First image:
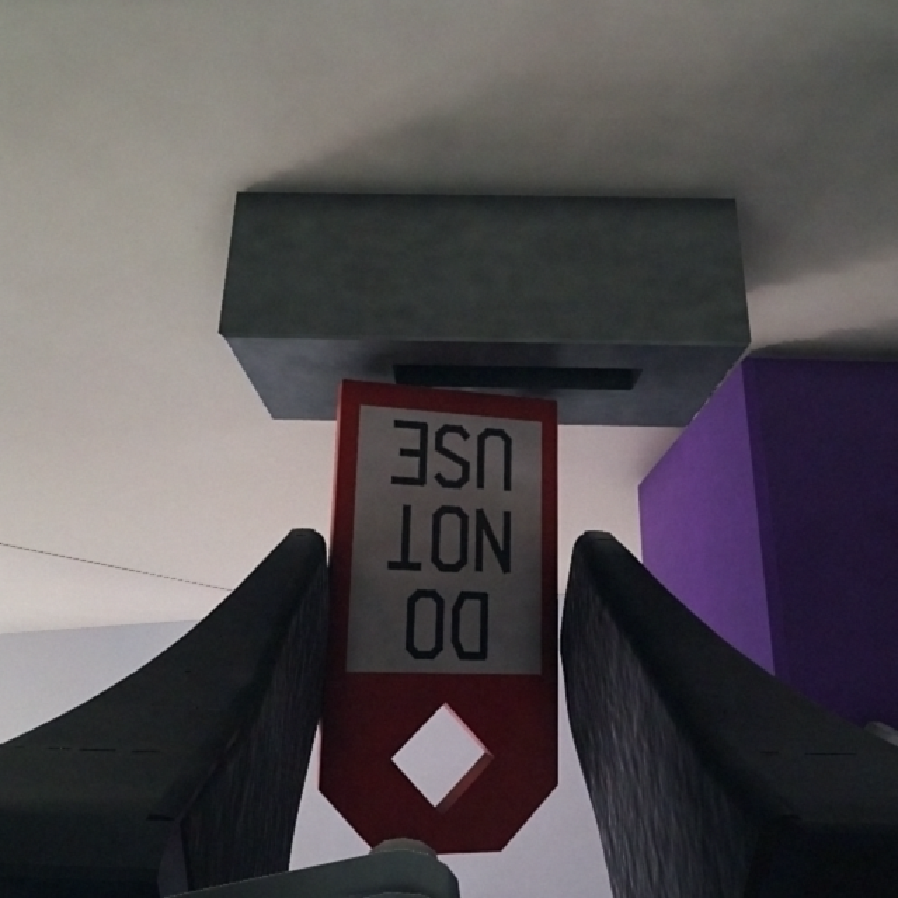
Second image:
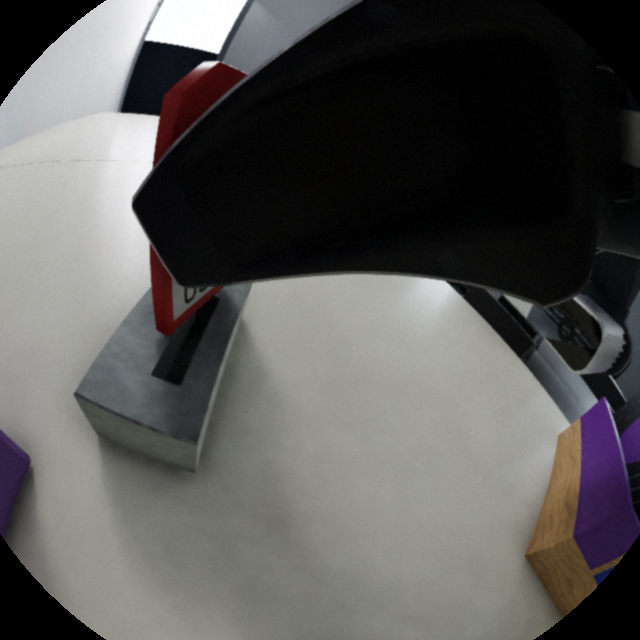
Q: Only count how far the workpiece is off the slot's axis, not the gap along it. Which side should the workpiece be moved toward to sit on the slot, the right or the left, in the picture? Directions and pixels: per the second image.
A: left
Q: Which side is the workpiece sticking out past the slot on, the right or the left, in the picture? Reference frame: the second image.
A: right
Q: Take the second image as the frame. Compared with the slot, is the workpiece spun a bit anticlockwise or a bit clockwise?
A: clockwise
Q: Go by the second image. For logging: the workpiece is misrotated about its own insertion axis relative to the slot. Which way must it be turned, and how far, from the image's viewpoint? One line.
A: counterclockwise 15 degrees
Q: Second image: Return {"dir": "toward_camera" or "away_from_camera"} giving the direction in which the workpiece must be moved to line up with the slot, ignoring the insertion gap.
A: {"dir": "toward_camera"}
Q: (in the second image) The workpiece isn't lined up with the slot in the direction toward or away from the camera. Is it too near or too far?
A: Too far
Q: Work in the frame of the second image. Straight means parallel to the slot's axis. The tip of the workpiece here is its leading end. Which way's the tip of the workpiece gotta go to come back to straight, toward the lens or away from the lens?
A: Away
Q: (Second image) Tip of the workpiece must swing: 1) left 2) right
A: 1
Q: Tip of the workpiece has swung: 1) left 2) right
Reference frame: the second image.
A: 2
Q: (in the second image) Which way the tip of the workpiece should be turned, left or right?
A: It should be turned to the left.
